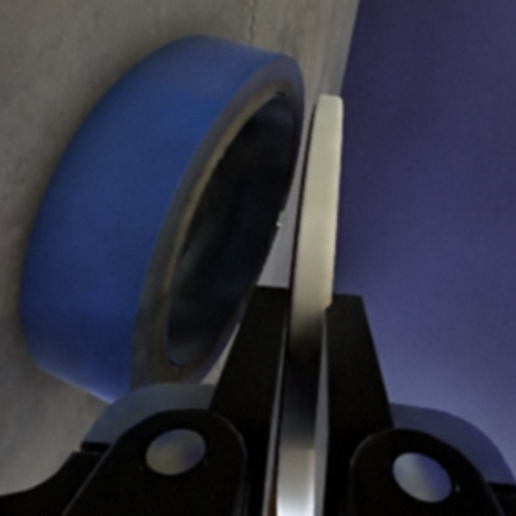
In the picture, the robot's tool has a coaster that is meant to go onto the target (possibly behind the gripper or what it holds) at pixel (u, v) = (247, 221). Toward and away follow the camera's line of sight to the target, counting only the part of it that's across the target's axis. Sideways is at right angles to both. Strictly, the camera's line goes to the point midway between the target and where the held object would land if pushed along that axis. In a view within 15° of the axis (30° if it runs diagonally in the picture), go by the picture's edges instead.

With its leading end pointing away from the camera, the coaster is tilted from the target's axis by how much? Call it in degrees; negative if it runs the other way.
-4
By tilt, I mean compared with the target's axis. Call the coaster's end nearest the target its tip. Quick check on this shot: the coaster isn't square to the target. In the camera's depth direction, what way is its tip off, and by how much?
Toward the camera, 4°
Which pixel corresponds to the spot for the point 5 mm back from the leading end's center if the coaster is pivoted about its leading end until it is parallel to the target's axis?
(318, 277)
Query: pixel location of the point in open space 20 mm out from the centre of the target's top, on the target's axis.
(314, 244)
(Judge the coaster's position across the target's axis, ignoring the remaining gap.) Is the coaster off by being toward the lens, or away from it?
Away from the lens, 11 mm.
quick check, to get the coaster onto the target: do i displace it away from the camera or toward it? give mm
toward the camera, 11 mm
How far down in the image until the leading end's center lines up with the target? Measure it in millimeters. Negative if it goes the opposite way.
-8
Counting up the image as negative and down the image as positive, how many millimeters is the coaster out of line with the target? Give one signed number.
+8 mm
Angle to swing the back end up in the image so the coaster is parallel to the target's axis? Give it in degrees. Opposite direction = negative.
-13
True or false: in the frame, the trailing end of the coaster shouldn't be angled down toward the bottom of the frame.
False
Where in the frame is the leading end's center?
(302, 271)
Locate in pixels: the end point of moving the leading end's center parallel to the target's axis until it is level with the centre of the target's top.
(247, 251)
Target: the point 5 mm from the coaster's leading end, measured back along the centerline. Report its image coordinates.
(319, 272)
